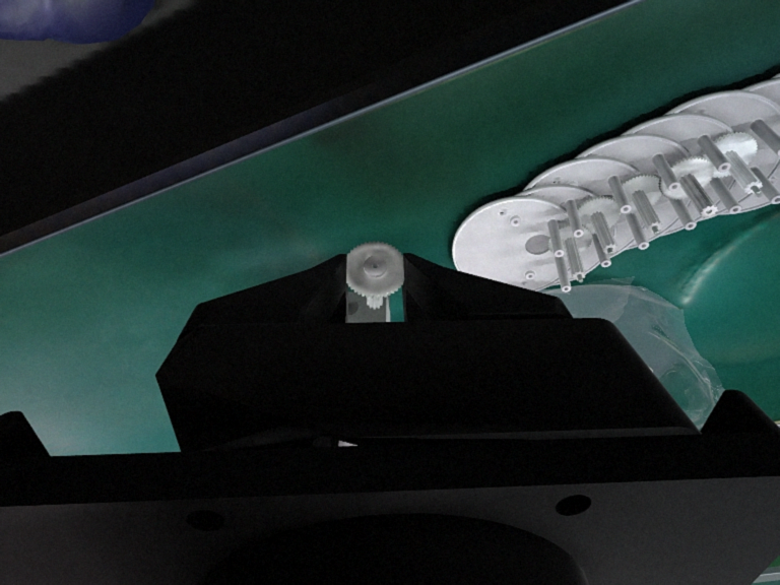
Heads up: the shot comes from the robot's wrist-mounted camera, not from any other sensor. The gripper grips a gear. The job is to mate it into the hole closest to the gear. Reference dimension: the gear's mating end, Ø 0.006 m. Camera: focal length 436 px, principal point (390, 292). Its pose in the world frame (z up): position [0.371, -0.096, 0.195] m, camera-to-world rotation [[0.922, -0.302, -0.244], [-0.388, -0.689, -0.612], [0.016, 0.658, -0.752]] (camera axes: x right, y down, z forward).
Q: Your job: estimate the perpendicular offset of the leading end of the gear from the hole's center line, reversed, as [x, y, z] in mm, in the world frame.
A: [-11.4, 10.0, -14.0]

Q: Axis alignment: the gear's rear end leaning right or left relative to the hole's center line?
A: right

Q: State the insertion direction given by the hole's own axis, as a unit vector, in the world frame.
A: [-0.31, -0.88, -0.37]

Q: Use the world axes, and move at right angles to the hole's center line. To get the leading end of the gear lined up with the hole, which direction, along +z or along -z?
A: -z

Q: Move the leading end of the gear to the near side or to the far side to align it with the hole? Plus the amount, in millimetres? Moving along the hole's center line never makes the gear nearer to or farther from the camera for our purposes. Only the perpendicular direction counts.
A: far side, 17.7 mm

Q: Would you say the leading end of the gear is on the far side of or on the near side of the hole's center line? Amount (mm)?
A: near side, 17.7 mm

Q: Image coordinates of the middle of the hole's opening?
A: (349, 306)

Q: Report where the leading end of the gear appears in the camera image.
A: (374, 302)

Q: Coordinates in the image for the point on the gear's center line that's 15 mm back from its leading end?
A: (374, 283)

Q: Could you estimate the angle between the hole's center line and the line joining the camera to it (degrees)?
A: 26°

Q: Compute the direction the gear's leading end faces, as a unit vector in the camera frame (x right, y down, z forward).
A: [-0.04, 0.46, 0.89]

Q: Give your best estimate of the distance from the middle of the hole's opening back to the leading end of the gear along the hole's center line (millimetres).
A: 34.4 mm

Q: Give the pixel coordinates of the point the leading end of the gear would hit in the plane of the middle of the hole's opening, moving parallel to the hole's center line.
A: (380, 335)

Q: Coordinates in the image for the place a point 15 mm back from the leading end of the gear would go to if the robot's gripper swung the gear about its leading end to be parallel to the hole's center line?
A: (371, 283)
